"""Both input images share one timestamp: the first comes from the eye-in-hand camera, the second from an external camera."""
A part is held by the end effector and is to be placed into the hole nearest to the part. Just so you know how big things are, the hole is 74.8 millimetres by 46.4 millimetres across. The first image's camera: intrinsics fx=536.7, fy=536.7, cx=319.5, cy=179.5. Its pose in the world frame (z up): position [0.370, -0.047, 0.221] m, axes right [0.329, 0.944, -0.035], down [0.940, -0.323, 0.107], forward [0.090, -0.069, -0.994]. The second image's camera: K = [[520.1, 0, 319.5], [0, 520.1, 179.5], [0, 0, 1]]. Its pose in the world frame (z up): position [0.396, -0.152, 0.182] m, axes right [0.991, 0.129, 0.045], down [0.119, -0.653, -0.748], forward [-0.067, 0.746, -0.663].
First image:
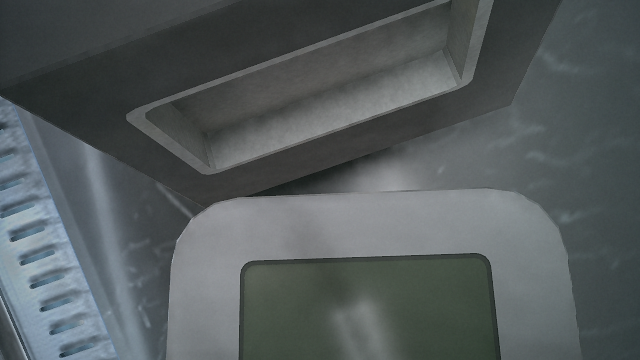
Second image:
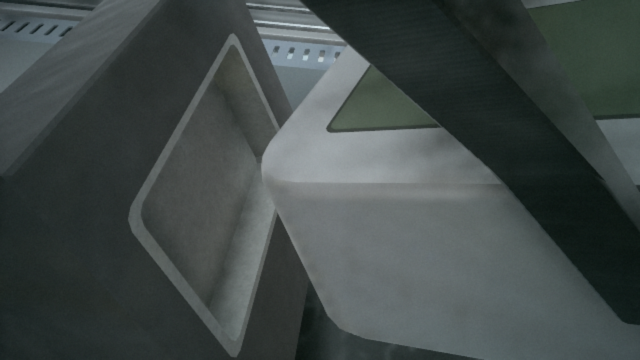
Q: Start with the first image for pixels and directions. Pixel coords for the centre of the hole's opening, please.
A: (323, 97)
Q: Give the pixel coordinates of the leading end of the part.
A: (361, 213)
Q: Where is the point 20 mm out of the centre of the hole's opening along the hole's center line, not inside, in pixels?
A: (348, 170)
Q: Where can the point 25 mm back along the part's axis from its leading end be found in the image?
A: (366, 325)
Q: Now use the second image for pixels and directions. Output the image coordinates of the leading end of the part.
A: (341, 158)
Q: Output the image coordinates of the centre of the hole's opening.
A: (234, 178)
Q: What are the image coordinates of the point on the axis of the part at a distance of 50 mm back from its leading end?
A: (555, 154)
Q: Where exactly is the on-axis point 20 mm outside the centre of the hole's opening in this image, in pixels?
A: (302, 165)
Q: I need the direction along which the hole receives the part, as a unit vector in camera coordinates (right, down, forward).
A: [-0.94, 0.17, 0.31]
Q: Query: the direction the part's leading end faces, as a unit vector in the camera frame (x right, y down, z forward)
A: [-0.86, 0.00, 0.51]
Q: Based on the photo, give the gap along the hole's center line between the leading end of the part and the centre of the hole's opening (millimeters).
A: 30.7 mm
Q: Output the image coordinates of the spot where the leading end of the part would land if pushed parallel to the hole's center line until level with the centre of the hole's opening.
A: (235, 178)
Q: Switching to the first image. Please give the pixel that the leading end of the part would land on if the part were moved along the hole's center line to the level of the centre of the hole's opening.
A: (322, 97)
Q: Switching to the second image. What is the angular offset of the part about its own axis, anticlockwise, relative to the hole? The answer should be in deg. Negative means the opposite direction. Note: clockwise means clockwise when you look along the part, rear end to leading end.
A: -3.7
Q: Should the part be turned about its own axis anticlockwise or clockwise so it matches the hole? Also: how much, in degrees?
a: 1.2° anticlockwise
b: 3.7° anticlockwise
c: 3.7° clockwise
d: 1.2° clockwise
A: b
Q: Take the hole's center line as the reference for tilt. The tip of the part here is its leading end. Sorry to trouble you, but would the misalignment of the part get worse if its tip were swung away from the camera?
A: Yes
